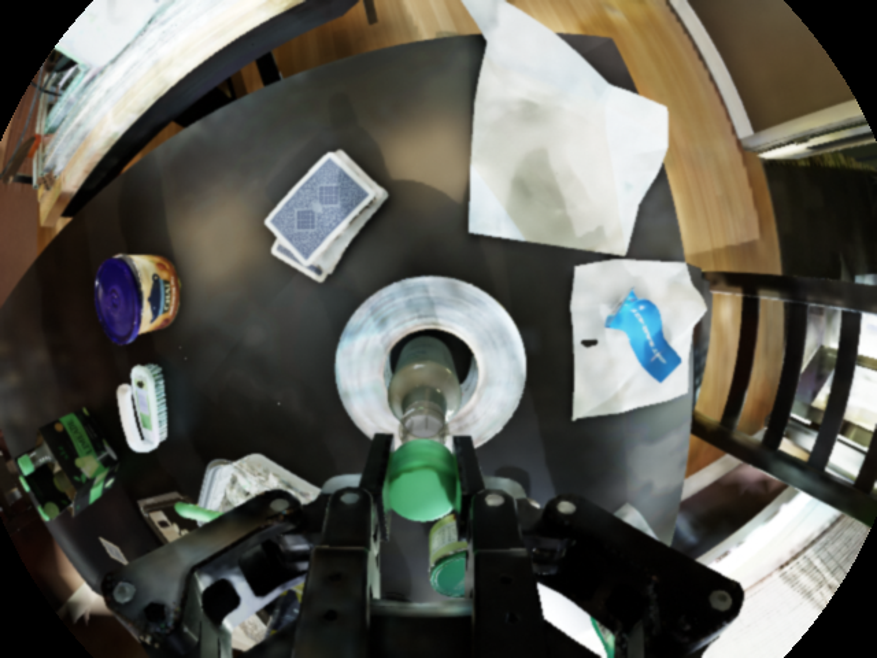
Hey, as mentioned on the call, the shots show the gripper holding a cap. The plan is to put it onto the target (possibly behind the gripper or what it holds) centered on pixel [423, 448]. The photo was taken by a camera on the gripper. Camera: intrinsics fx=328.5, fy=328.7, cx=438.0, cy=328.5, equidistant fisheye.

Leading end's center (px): (422, 466)
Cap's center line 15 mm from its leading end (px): (422, 490)
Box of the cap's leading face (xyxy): [390, 438, 455, 491]
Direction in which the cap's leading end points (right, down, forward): [-0.04, -0.17, 0.98]
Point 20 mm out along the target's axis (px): (422, 472)
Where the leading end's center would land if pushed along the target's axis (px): (423, 437)
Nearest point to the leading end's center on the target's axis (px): (422, 478)
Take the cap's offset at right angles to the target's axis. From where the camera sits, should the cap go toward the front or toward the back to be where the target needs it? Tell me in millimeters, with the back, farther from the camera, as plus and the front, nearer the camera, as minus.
+6 mm
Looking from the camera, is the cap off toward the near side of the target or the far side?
Near side
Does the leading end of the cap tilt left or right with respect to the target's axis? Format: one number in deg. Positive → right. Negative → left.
-1
